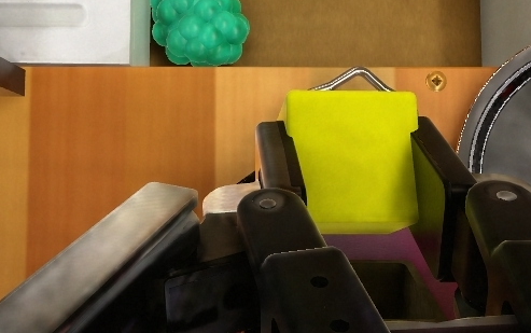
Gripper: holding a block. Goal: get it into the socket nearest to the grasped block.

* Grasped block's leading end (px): [345, 228]
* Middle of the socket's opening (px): [355, 288]
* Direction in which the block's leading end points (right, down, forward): [0.01, 0.97, -0.25]
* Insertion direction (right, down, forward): [-0.02, 0.98, 0.19]
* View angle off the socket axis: 66.0°
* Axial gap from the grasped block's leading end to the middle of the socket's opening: 17.4 mm
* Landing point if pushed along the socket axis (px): [341, 299]
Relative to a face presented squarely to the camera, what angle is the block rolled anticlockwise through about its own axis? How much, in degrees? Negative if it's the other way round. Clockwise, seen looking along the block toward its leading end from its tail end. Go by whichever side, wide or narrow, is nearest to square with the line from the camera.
10.9
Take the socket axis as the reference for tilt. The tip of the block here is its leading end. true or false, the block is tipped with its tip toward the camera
true
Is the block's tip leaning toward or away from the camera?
It's leaning toward the camera.
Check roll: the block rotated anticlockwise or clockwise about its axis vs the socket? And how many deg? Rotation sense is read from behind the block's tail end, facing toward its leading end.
Anticlockwise, 2.0°
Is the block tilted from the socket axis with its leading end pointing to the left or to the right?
Right
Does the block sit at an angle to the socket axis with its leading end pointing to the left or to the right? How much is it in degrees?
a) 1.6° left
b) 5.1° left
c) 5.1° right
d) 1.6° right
c
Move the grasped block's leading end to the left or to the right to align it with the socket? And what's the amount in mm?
Right, 3.0 mm
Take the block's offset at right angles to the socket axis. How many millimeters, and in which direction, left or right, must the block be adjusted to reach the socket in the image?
3.0 mm, right
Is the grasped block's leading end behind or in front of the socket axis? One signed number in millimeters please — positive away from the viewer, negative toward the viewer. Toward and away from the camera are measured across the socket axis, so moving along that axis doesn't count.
-6.8
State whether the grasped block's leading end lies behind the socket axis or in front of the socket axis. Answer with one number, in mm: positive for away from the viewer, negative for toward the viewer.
-6.8
